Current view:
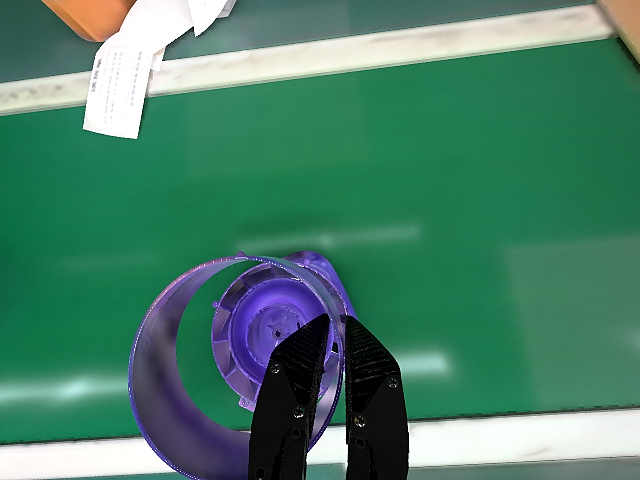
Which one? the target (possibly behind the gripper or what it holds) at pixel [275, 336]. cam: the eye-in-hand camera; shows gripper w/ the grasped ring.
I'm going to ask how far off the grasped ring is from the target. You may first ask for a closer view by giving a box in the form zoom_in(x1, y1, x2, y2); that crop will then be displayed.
zoom_in(100, 190, 390, 480)
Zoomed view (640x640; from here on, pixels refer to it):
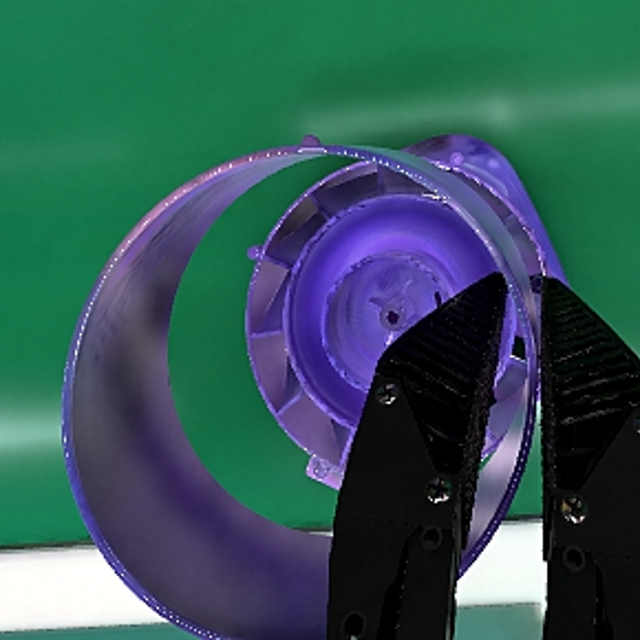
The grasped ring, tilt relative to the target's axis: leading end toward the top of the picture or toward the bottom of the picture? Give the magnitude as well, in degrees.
0.4 degrees down
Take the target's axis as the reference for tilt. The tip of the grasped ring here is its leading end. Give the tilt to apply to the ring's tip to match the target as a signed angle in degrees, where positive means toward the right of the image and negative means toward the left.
+4.0°
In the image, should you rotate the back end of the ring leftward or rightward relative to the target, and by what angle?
Leftward, 4.0°
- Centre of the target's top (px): [386, 323]
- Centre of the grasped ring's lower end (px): [349, 332]
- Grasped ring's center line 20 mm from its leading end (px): [333, 349]
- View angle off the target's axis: 18.4 degrees
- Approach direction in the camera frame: [0.06, 0.16, 0.98]
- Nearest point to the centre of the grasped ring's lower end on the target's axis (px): [373, 335]
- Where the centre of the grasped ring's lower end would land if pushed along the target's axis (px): [364, 321]
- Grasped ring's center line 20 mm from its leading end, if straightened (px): [328, 349]
